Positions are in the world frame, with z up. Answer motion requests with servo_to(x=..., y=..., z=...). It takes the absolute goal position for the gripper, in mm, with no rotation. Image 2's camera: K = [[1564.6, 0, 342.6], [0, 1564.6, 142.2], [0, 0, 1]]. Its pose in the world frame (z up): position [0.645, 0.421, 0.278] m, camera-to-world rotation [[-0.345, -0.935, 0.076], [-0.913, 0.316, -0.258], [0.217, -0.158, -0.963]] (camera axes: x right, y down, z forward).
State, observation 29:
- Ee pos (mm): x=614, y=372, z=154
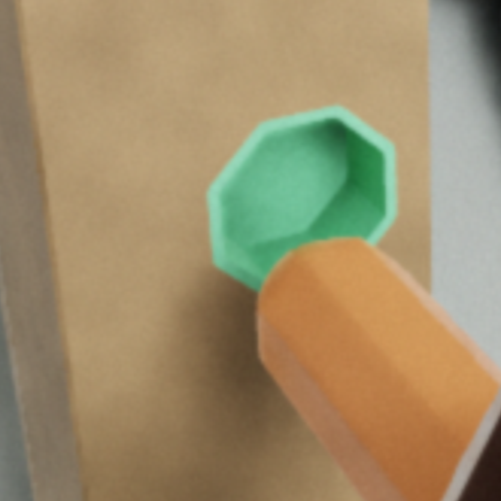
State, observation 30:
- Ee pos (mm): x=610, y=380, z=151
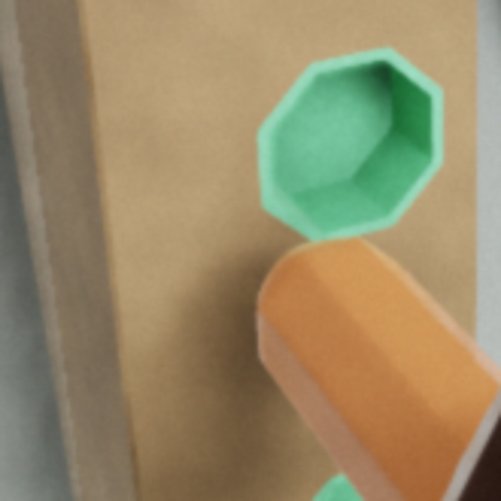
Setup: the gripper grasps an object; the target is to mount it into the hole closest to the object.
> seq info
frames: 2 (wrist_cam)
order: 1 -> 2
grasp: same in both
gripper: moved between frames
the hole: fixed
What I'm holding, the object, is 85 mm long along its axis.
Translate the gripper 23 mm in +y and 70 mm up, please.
servo_to(x=610, y=403, z=221)
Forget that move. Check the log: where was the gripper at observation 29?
x=614, y=372, z=154
